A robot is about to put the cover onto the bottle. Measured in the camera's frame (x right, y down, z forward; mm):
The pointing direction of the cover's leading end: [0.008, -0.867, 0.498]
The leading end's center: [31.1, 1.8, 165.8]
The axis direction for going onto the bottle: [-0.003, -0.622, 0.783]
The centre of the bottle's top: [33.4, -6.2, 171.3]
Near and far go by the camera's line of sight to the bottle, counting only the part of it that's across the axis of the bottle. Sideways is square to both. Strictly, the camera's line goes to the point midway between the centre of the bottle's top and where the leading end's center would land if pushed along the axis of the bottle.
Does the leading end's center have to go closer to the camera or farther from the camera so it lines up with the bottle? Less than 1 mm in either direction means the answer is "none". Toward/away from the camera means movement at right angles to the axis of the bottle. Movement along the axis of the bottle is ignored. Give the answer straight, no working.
Closer

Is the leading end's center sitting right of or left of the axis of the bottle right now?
Left

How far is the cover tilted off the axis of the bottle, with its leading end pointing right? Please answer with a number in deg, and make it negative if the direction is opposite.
7

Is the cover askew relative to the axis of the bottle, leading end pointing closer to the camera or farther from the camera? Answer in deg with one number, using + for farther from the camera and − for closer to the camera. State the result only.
-21
